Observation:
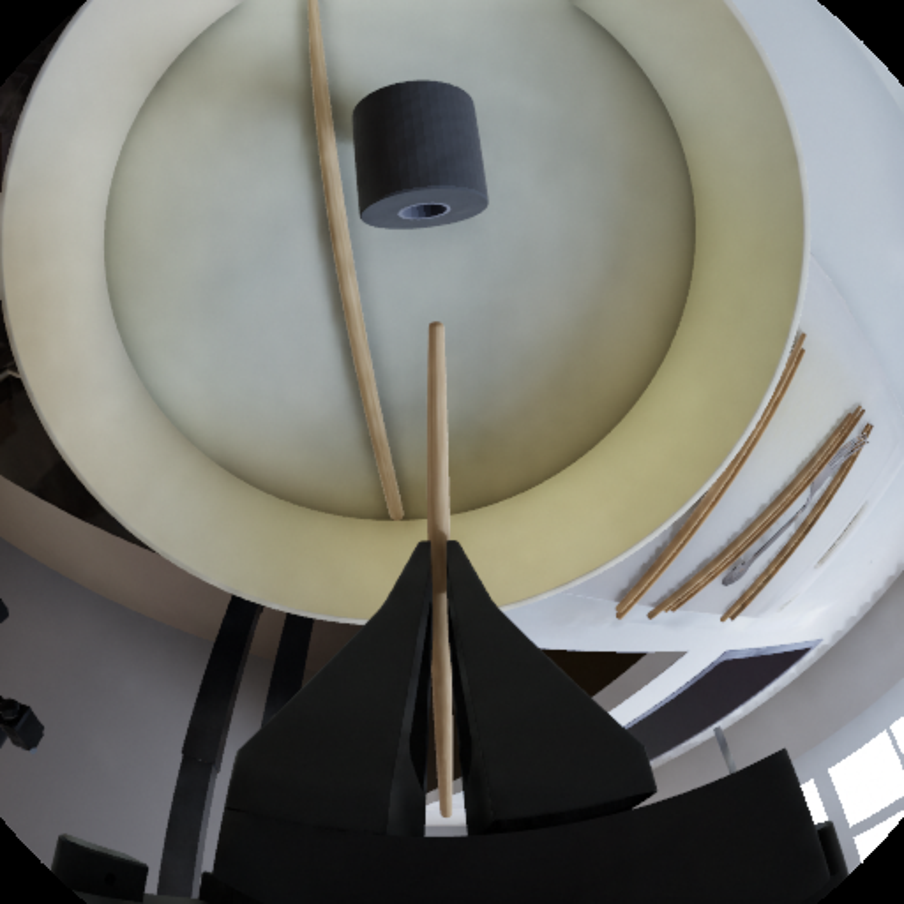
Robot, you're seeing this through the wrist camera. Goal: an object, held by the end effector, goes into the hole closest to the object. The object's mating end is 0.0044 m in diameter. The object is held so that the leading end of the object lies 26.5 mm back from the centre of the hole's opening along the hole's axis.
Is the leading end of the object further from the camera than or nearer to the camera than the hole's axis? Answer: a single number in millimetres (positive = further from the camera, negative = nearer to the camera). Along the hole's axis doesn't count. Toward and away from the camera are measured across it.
2.0

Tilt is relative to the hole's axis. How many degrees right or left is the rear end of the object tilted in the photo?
6° left.

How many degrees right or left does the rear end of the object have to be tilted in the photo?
6° right.
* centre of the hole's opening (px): (424,211)
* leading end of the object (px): (436,321)
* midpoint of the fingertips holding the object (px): (438,556)
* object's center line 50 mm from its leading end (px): (438,519)
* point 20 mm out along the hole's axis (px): (433,293)
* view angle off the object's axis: 88°
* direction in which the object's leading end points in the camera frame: [0.00, -0.96, -0.28]
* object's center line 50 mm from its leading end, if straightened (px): (458,518)
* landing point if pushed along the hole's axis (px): (424,214)
